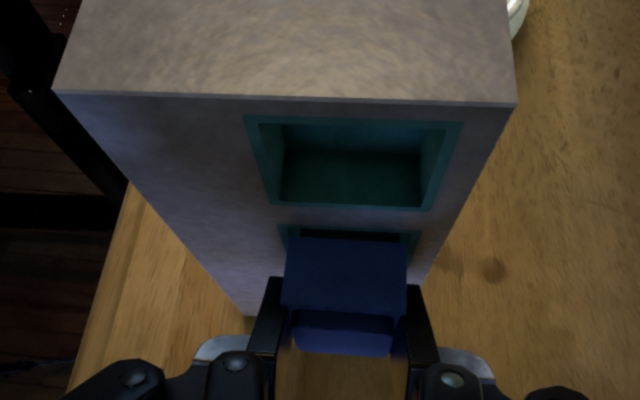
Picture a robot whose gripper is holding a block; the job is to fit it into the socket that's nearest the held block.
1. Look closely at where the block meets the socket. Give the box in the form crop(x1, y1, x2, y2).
crop(240, 150, 440, 350)
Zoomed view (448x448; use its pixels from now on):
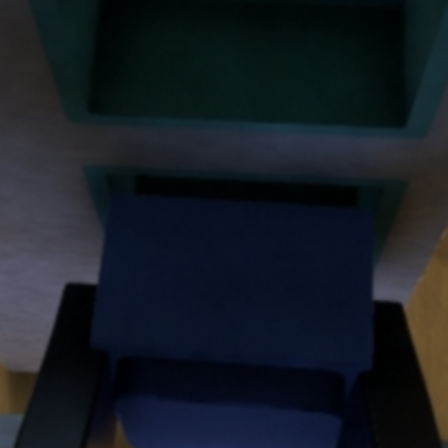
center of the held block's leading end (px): (240, 250)
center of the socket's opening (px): (242, 226)
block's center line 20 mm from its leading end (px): (230, 402)
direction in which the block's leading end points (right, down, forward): [0.09, -0.87, 0.49]
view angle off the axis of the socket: 71 deg
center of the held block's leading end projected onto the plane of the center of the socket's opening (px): (241, 230)
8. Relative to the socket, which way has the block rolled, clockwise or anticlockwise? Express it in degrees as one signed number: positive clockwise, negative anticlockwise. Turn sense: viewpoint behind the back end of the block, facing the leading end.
-1
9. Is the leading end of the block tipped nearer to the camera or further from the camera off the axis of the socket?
further
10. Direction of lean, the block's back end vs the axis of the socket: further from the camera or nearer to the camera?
nearer
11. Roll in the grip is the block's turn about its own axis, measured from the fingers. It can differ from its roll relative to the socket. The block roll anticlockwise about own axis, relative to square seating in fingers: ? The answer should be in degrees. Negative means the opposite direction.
2
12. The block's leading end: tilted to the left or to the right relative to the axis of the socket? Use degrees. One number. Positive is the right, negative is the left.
1
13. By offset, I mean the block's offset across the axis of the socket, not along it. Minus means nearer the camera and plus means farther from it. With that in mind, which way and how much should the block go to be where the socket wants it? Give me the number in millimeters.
-1.6 mm
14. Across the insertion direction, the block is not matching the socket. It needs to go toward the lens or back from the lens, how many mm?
Toward the lens, 1.6 mm.
